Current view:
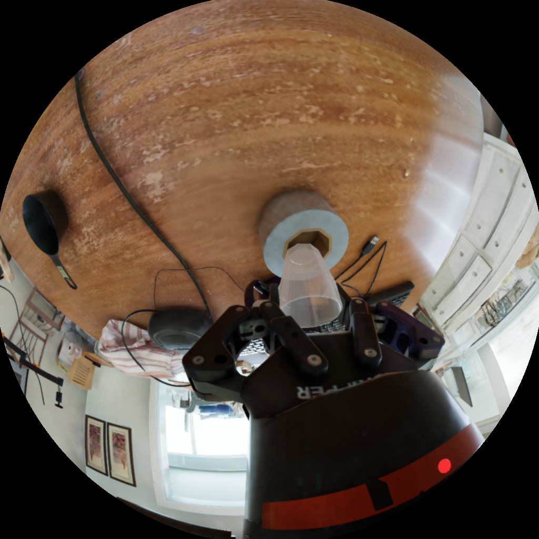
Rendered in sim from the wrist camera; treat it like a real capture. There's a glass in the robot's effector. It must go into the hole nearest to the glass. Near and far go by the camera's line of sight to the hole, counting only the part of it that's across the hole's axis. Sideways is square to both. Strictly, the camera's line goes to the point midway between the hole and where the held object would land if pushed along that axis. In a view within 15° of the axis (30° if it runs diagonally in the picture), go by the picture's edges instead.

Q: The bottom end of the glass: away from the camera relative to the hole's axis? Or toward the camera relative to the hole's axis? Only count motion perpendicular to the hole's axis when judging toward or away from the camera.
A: Toward
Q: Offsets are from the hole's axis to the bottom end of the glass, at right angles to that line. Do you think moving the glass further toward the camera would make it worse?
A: Yes
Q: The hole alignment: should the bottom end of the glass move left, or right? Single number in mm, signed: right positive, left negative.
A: 7.9
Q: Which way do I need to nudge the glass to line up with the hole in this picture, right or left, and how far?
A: Right, 7.9 mm
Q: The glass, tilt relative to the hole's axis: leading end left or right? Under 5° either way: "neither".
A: Right
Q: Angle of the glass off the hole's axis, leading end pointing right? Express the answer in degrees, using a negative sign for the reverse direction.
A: 9
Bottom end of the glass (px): [302, 255]
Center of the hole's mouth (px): [308, 250]
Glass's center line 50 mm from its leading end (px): [308, 299]
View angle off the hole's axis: 43°
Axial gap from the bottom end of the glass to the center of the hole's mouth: 8.7 mm
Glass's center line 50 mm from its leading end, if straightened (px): [318, 296]
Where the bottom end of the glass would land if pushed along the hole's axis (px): [299, 250]
